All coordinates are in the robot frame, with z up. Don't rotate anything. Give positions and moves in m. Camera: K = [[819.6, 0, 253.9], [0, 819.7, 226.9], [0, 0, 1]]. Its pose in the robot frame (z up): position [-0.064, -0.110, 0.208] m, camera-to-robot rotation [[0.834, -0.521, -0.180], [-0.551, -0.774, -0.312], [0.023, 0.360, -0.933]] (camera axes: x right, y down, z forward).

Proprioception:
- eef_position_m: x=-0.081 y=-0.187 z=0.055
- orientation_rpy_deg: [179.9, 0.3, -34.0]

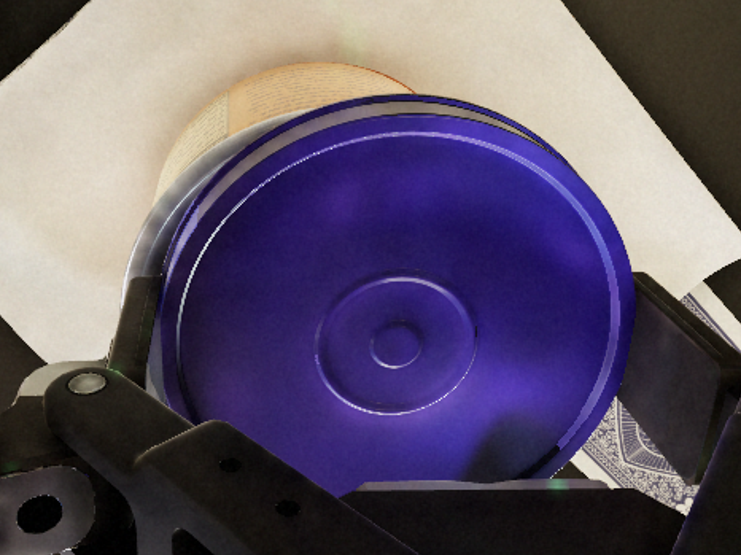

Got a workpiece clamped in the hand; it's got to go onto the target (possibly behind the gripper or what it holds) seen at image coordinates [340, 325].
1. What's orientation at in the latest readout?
[179.9, 0.3, -34.0]

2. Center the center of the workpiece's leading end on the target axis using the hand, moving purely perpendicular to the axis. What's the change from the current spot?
x=-0.009 y=0.002 z=0.000
